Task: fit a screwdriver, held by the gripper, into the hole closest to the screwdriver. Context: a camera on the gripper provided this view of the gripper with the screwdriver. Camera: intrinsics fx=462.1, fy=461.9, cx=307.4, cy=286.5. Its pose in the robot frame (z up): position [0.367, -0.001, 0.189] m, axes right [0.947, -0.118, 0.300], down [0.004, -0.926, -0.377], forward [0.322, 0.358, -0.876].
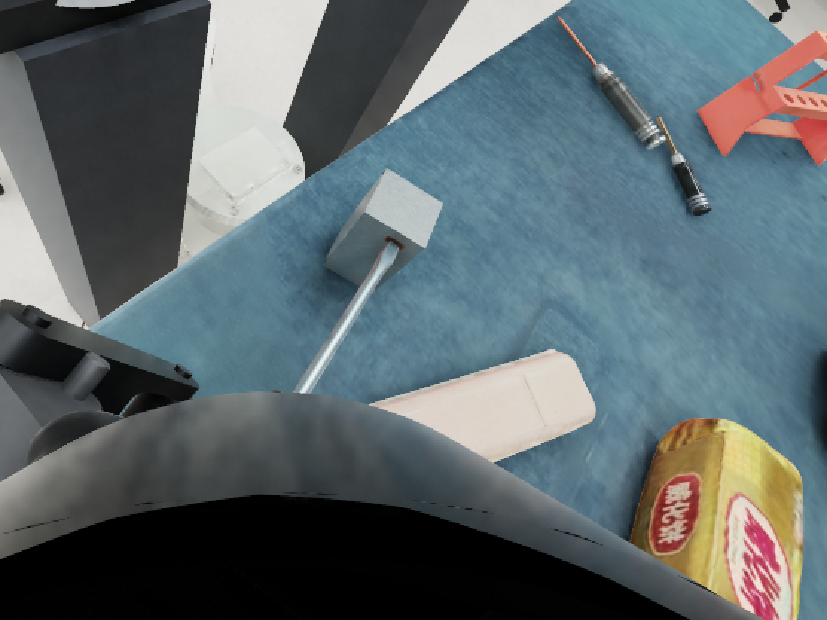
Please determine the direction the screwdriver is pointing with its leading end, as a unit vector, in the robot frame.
[0.64, 0.76, -0.11]

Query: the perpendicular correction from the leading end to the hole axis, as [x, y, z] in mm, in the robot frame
[-0.3, 0.2, 0.1]

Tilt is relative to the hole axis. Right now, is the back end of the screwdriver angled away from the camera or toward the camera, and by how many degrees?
Toward the camera, 8 degrees

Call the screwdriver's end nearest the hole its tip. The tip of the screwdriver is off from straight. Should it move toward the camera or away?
toward

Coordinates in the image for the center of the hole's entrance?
[394, 243]

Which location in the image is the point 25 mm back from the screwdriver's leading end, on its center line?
[375, 276]

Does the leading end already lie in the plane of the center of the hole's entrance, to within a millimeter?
yes

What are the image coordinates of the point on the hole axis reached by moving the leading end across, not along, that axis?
[394, 244]

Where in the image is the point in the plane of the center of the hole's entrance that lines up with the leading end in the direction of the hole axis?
[395, 243]

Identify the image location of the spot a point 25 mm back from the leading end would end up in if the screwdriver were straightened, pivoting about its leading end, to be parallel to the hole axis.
[377, 282]

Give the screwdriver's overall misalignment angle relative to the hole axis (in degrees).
9
